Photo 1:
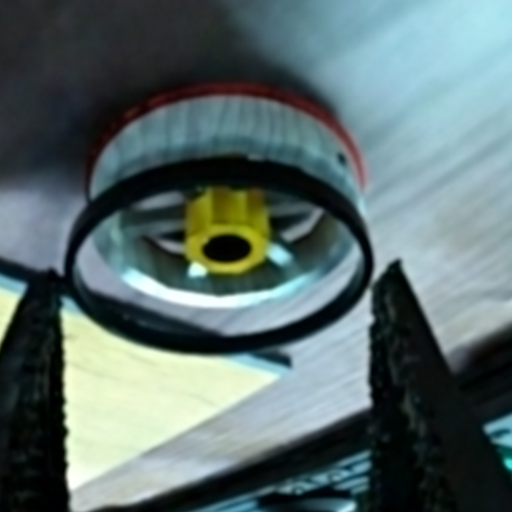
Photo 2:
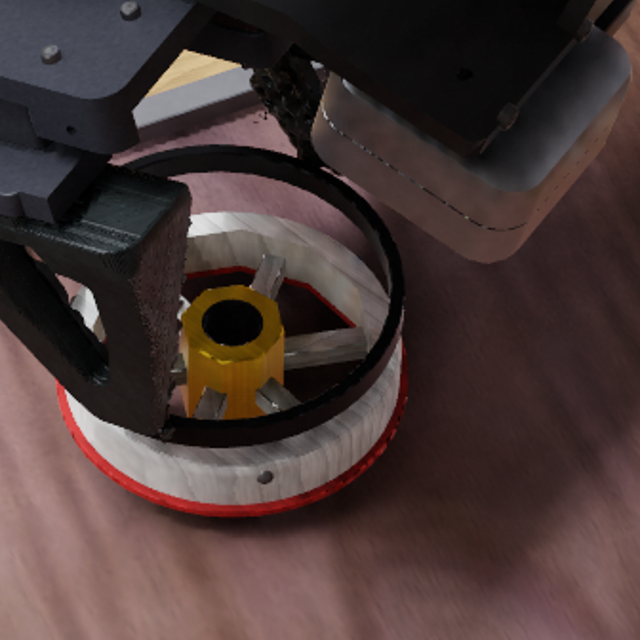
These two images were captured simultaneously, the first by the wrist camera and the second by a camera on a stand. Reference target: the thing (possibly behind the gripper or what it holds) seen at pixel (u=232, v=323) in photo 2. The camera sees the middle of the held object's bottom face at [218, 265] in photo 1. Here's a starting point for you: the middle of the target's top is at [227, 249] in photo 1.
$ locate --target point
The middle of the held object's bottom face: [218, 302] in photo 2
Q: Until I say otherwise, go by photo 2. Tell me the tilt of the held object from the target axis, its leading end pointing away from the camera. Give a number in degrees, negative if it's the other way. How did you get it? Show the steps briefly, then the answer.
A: Leading end at [218, 302]
10 mm back along its center line: [218, 269]
If it were straight, that would be at [218, 269]
The difference has a component of 0.3 px towards the camera
At about 3.95 px/mm, that's 0.3 / 3.95 = 0.1 mm
Its back end leans asin(0.1 / 10) = 1° that way, so its leading end points away from the camera
Answer: +1
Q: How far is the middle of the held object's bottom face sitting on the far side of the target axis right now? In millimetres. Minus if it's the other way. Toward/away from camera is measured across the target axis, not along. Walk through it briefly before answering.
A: Photo 2: leading end at [218, 302], target at [232, 323]
Photo 1: leading end at [218, 265], target at [227, 249]
Let g be the gap along the axis, d the offset away from photo 2's camera, and s the offset to the right in photo 2
s ≈ -2.7 mm
In photo 2 it looks 4.1 mm out along the axis: 0.64 g + 0.77 d = 4.1
In photo 1 it looks -2.2 mm across the axis (right is positive): -0.88 d - 0.47 s = -2.2
Solving: g = 1.7 mm, d = 3.9 mm
Answer: +3.9
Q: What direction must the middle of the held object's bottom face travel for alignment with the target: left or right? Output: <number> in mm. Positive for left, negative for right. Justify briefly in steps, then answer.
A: Leading end at [218, 302], target at [232, 323]
Gap along the axis ≈ 1.6 mm
Pushed straight on, it lands at [218, 307]
Its miss has a component of 13.8 px left
Scale that way ≈ 5.15 px/mm
Offset = 13.8 / 5.15 = 2.7 mm
Answer: -2.7
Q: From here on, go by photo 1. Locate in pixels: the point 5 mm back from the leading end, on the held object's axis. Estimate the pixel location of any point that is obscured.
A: [219, 283]
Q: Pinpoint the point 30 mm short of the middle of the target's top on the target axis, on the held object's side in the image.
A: [231, 366]
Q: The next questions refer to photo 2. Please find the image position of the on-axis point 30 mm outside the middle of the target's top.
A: [233, 222]
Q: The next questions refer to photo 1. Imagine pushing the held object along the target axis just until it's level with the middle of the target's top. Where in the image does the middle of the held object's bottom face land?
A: [218, 260]
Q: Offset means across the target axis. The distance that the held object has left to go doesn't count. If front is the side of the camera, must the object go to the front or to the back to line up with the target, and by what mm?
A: To the front, 4.3 mm.
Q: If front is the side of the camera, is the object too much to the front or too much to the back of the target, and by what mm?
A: Too much to the back, 4.3 mm.
